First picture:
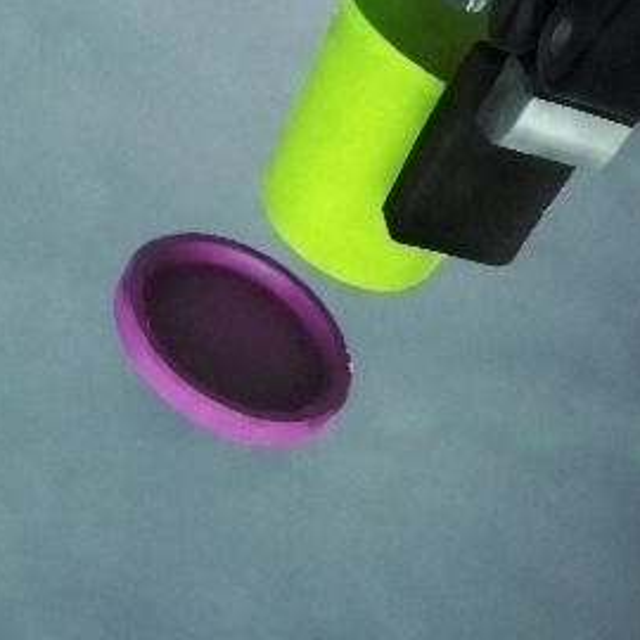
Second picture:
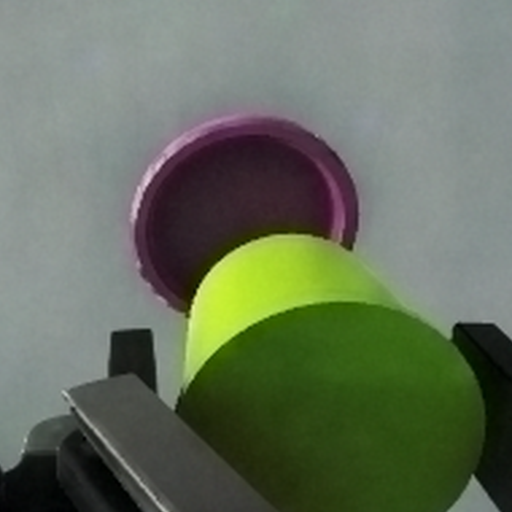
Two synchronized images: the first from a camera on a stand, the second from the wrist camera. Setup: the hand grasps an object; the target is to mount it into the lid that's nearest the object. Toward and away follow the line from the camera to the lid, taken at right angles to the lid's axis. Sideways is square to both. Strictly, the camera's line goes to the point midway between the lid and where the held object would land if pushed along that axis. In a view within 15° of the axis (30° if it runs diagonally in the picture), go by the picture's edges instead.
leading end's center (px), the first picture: (345,223)
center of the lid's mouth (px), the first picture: (239,322)
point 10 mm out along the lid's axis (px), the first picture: (261,286)
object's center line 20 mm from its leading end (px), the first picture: (392,141)
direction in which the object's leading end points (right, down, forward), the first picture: [-0.38, 0.76, 0.53]
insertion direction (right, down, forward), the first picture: [-0.40, 0.74, 0.54]
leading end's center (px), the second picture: (284,317)
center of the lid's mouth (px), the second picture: (244,226)
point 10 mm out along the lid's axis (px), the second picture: (250,241)
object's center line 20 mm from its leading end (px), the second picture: (305,361)
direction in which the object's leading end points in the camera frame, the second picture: [-0.04, -0.28, 0.96]
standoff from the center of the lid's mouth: 26 mm
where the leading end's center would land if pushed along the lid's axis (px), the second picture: (265,269)
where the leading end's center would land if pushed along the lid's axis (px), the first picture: (285,318)
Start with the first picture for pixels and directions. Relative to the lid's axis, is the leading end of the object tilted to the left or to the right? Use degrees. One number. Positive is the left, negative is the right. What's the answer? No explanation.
-1.5
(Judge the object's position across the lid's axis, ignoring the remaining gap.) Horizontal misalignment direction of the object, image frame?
right
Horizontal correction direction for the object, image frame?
left
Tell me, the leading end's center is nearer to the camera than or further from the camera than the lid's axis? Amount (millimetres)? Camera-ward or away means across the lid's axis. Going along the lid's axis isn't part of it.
9 mm further
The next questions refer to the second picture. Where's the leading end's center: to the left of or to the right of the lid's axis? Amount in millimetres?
1 mm right
